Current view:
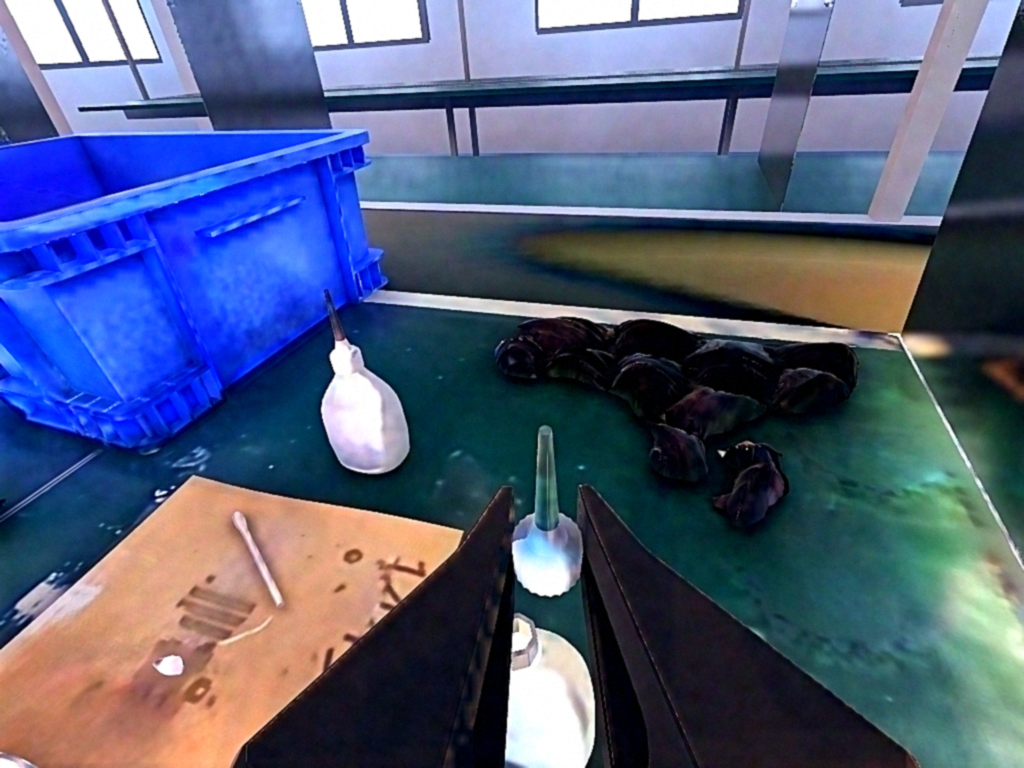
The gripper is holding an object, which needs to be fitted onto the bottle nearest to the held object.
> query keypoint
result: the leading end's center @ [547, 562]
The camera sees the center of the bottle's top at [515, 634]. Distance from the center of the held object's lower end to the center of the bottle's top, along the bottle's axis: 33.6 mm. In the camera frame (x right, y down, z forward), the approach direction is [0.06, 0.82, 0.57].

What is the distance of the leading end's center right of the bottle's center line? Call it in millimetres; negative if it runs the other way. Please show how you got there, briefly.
Leading end at [547, 562], bottle at [515, 634]
Gap along the axis ≈ 33.6 mm
Pushed straight on, it lands at [549, 636]
Its miss has a component of 34.1 px right
Scale that way ≈ 3.63 px/mm
Offset = 34.1 / 3.63 = 9.4 mm
Final answer: +9.4

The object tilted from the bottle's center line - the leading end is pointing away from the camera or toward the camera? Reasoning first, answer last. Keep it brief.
If it were straight, the object would be seen about 34° from end-on
It's seen about 27° from end-on
Its rear end leans 34 - 27 = 7° toward the camera, so its leading end points away from the camera
Final answer: Away

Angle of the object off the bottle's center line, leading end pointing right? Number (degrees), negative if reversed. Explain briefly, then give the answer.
Leading end at [547, 562]
30 mm back along its center line: [546, 487]
If it were straight, that would be at [545, 471]
The difference has a component of 1.0 px left
At about 5.12 px/mm, that's 1.0 / 5.12 = 0.2 mm
Its rear end leans asin(0.2 / 30) = 0° that way
Final answer: 0

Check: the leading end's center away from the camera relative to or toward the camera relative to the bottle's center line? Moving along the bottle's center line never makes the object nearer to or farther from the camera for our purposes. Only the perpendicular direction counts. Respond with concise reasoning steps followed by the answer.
Leading end at [547, 562], bottle at [515, 634]
Gap along the axis ≈ 33.6 mm
Pushed straight on, it lands at [549, 636]
Its miss has a component of 4.0 px toward the camera
Scale that way ≈ 3.64 px/mm
Offset = 4.0 / 3.64 = 1.1 mm
Final answer: Toward

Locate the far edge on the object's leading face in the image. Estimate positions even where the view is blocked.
[544, 531]

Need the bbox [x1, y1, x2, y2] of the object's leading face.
[512, 531, 582, 597]

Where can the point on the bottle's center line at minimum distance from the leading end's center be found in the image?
[507, 560]
